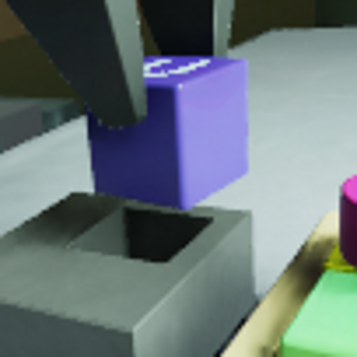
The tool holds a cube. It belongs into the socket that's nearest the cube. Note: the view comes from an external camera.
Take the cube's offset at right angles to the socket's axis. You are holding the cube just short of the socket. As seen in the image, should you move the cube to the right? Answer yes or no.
No
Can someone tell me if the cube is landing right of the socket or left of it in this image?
It's landing right of it.
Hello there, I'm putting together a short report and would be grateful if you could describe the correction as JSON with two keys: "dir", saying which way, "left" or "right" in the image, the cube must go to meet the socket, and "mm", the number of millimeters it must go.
{"dir": "left", "mm": 9}
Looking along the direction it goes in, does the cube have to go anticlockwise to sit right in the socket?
Yes
